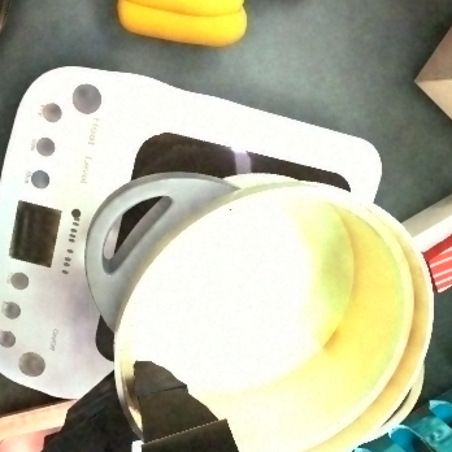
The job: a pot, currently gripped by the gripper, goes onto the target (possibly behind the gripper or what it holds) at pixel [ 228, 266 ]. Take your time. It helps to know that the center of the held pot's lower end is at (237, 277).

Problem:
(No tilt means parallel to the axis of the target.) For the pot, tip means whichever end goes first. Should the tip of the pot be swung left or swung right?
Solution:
It should be swung left.

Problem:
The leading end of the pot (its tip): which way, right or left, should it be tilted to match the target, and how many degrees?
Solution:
Left, 4°

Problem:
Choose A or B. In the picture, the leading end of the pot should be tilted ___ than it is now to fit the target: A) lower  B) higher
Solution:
A

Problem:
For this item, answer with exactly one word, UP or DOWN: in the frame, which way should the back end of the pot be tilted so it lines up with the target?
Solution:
UP

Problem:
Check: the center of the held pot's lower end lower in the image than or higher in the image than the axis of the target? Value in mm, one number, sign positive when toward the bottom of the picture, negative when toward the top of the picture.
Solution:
-0.9

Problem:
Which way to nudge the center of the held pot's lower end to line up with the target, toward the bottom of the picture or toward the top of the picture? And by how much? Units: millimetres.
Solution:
Down, 0.9 mm

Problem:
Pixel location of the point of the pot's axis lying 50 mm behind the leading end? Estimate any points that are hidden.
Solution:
(278, 340)

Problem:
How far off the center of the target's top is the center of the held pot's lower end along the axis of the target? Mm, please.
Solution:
15.6 mm

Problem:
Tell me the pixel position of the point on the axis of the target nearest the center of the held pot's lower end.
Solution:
(239, 279)

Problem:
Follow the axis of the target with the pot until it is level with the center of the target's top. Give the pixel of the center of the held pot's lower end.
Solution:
(226, 265)
